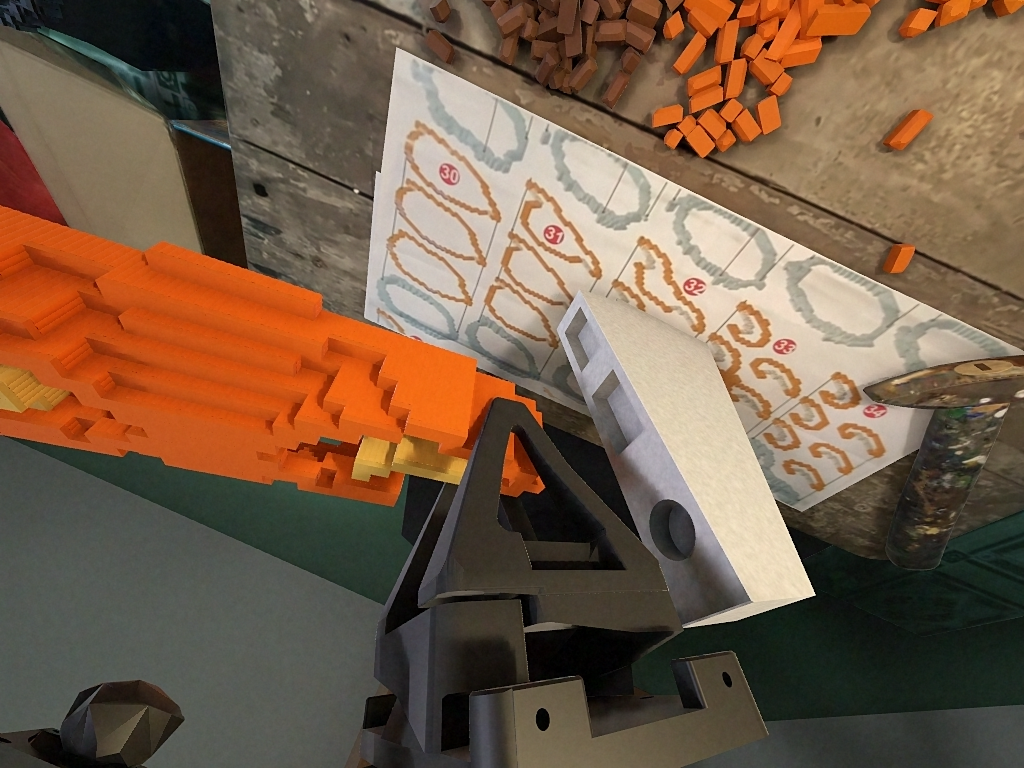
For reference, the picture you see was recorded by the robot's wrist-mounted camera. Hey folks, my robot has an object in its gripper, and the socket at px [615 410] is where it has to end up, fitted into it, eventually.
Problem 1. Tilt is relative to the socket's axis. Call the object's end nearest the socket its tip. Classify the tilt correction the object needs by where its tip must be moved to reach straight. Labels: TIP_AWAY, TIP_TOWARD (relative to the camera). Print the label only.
TIP_AWAY
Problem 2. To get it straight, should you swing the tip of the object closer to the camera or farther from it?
farther
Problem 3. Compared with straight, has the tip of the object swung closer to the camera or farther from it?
closer
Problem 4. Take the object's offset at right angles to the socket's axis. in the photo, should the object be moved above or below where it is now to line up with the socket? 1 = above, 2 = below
1
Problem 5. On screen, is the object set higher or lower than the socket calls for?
lower
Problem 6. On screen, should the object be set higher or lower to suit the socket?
higher
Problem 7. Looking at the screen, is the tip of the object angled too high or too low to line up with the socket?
Too low
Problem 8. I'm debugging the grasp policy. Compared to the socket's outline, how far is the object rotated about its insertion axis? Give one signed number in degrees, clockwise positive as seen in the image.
4°
